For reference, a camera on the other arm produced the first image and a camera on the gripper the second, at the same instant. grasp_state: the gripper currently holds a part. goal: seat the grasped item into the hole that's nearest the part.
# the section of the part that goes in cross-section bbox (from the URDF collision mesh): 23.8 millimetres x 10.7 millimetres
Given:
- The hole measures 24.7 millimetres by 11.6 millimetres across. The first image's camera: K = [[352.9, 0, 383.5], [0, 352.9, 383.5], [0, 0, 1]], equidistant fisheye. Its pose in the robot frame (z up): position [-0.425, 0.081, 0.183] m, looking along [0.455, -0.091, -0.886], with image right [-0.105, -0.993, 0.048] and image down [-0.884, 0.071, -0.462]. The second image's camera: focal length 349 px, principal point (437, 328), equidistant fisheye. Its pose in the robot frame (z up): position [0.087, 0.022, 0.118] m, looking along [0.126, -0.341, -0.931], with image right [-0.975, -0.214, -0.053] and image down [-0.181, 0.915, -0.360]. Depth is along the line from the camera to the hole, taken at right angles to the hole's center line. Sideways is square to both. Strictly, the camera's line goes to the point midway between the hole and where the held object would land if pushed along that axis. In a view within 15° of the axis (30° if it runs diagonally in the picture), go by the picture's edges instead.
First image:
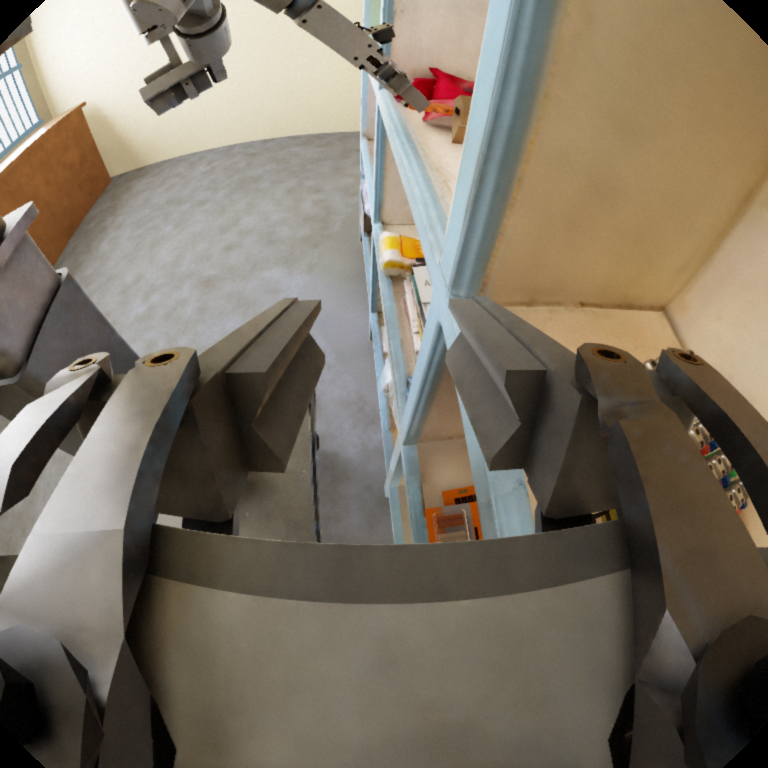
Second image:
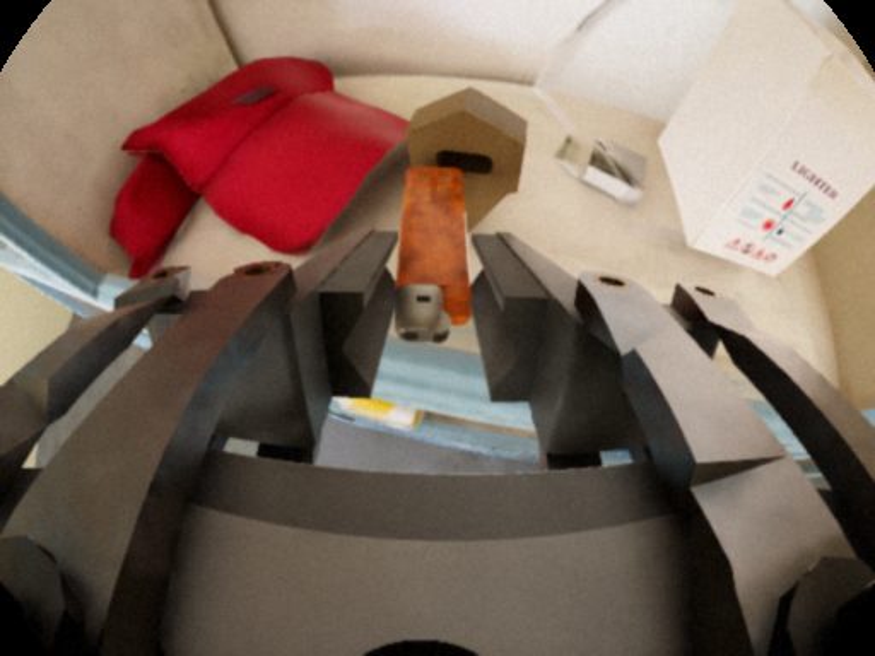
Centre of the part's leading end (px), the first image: (450, 110)
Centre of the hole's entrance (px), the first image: (457, 111)
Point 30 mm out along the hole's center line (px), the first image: (437, 109)
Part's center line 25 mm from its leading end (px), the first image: (435, 107)
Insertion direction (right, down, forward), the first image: [0.99, -0.07, 0.09]
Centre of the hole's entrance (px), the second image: (464, 162)
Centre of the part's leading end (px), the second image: (434, 175)
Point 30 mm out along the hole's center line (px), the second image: (450, 213)
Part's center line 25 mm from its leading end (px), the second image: (433, 214)
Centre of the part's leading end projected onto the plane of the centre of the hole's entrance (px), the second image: (438, 164)
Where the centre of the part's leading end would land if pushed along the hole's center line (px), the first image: (455, 110)

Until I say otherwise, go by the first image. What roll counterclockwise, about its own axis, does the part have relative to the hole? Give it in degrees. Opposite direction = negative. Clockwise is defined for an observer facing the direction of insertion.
-5

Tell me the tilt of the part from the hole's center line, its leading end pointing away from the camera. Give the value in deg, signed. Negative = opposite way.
14

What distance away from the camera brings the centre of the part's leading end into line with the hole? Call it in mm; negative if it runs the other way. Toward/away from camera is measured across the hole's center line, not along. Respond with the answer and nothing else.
-12

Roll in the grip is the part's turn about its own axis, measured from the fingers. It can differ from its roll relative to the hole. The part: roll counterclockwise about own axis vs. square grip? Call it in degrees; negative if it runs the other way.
-1

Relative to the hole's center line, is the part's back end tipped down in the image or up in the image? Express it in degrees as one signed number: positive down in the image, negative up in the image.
-3

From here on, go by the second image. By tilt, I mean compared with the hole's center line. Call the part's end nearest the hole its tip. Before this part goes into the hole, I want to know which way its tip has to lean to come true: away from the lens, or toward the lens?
Toward the lens
